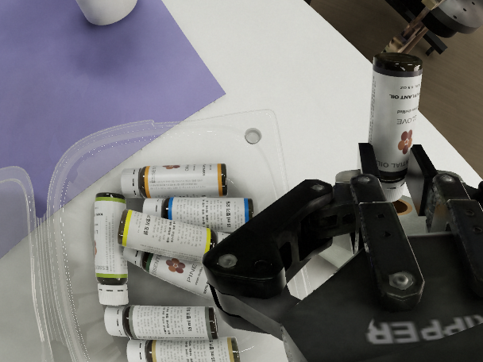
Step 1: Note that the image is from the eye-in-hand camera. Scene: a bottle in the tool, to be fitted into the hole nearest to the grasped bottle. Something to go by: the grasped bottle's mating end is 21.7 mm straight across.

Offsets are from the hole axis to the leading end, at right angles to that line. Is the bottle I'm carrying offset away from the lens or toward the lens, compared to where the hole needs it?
It's offset toward the lens.

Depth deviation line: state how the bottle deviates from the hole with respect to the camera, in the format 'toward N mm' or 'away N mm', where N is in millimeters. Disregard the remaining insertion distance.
toward 5 mm

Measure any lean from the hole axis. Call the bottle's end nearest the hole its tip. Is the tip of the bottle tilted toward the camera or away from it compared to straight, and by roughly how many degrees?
Away from the camera, 17°

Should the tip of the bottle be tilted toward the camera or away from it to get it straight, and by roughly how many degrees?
Toward the camera, 17°

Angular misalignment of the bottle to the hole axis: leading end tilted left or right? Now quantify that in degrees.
Right, 1°

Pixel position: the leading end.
[384, 191]

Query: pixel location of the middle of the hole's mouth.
[387, 205]

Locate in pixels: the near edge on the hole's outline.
[386, 213]

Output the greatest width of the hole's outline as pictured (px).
40 px

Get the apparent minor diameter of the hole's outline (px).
15 px

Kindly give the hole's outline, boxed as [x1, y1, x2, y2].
[367, 197, 407, 213]

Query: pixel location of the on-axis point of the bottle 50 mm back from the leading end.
[393, 112]

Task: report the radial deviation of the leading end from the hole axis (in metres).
0.006 m
